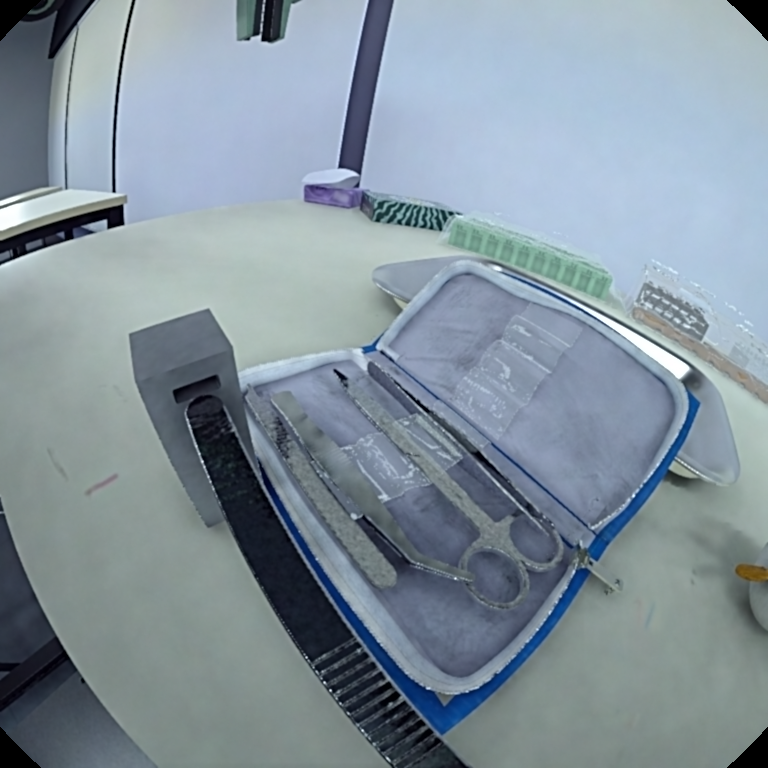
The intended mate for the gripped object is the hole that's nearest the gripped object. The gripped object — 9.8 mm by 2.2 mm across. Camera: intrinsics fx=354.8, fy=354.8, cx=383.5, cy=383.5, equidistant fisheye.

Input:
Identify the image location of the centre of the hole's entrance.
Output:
(197, 389)
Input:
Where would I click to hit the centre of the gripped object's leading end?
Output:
(199, 398)
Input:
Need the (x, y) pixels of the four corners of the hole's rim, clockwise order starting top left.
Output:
(171, 390), (218, 373), (221, 387), (176, 404)
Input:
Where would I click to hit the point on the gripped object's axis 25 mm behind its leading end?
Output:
(233, 479)
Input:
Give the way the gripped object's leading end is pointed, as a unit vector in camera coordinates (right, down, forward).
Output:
[-0.59, -0.59, 0.55]
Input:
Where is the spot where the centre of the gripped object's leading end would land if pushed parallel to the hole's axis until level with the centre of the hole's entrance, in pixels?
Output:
(199, 397)
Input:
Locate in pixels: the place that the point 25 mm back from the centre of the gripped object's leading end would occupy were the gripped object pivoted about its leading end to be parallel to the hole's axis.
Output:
(234, 473)
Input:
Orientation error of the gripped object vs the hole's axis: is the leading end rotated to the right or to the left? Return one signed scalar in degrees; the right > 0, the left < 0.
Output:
1.6
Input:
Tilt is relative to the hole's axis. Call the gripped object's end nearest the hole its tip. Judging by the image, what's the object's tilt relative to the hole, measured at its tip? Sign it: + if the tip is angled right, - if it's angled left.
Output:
1.6°
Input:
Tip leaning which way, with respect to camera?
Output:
Toward the camera.
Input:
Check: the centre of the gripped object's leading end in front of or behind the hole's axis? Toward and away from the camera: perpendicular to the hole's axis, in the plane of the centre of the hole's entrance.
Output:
Behind
